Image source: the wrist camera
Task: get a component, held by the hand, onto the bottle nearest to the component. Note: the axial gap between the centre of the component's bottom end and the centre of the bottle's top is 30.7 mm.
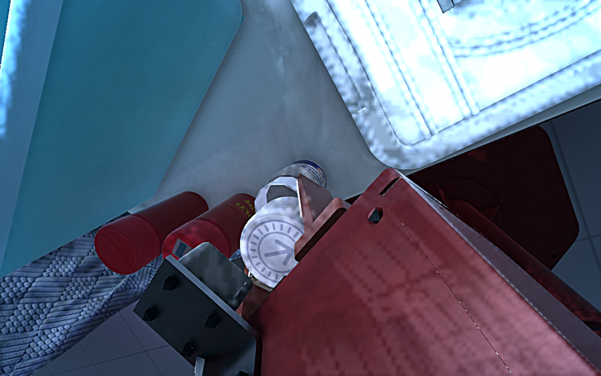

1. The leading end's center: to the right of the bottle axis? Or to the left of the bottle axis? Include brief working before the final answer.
Leading end at [291, 233], bottle at [280, 209]
Gap along the axis ≈ 30.7 mm
Pushed straight on, it lands at [303, 214]
Its miss has a component of 23.2 px to the right
Scale that way ≈ 1.33 px/mm
Offset = 23.2 / 1.33 = 17.4 mm
=> right
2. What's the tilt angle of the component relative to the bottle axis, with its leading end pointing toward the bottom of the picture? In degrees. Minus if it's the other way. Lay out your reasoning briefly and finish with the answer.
Leading end at [291, 233]
20 mm back along its center line: [281, 249]
If it were straight, that would be at [281, 250]
The difference has a component of 0.7 px toward the top of the picture
At about 1.69 px/mm, that's 0.7 / 1.69 = 0.4 mm
Its tail end leans asin(0.4 / 20) = 1° that way, so its leading end points toward the bottom of the picture
=> +1
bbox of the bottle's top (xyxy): [254, 183, 306, 234]
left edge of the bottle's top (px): [254, 206]
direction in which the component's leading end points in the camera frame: [0.24, -0.25, 0.94]
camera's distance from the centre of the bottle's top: 18.1 cm
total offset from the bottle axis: 17.7 mm
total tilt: 1°
